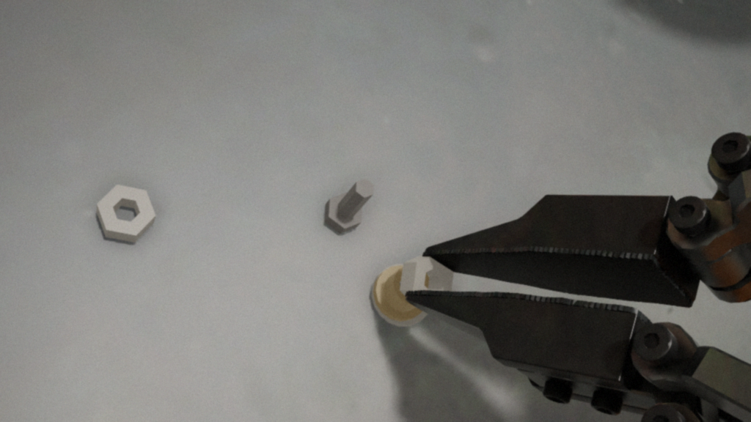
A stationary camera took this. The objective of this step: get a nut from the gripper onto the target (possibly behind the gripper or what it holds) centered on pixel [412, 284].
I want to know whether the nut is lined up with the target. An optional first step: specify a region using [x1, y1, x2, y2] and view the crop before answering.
[380, 230, 480, 330]
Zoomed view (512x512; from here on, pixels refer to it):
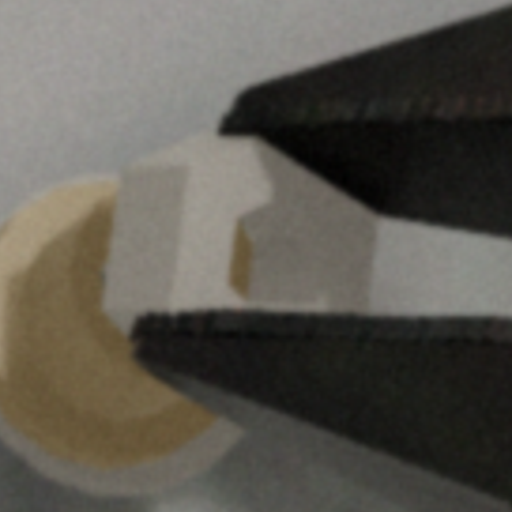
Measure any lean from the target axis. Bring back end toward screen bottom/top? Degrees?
Toward screen top, 13°
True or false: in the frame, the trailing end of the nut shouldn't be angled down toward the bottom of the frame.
True
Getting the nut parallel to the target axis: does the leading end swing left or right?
right
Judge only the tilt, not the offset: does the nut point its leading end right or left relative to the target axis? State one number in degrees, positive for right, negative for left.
-16
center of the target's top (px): (169, 280)
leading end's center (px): (207, 260)
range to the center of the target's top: 18.6 cm
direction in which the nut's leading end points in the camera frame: [-0.58, 0.07, 0.81]
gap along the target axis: 4.8 mm
